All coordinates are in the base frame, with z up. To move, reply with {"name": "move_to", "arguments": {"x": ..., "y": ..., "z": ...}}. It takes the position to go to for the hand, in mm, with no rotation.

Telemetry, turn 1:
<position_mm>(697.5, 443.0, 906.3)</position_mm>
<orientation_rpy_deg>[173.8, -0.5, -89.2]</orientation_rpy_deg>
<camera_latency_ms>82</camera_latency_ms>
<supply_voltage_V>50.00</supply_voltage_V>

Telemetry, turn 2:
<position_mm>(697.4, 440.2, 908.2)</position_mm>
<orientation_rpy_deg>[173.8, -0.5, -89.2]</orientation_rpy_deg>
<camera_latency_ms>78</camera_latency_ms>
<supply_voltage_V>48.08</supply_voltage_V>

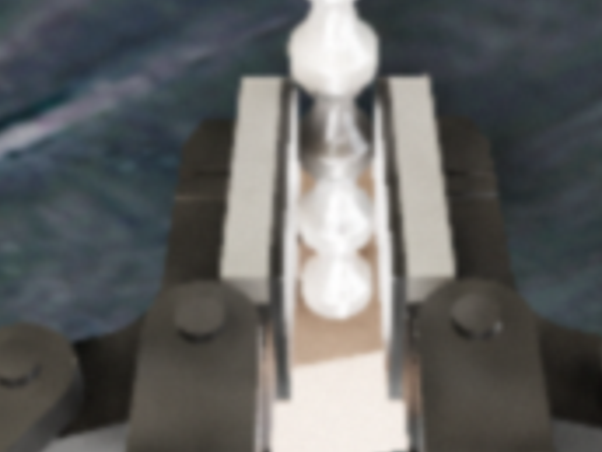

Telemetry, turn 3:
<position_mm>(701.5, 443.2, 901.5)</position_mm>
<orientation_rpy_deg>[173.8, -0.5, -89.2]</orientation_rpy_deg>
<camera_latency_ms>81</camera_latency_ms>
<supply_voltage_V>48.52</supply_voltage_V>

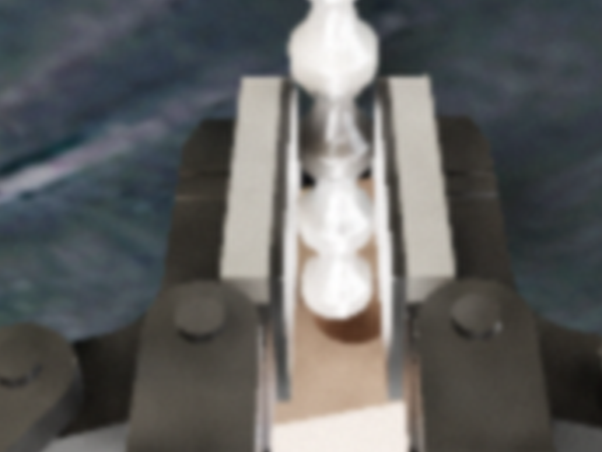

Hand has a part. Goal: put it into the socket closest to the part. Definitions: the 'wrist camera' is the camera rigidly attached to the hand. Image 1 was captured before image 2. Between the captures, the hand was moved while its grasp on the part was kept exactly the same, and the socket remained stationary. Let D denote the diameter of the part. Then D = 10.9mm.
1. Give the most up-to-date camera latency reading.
81 ms
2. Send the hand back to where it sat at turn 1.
{"name": "move_to", "arguments": {"x": 697.5, "y": 443.0, "z": 906.3}}
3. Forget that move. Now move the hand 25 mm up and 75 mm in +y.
{"name": "move_to", "arguments": {"x": 701.5, "y": 518.2, "z": 926.5}}
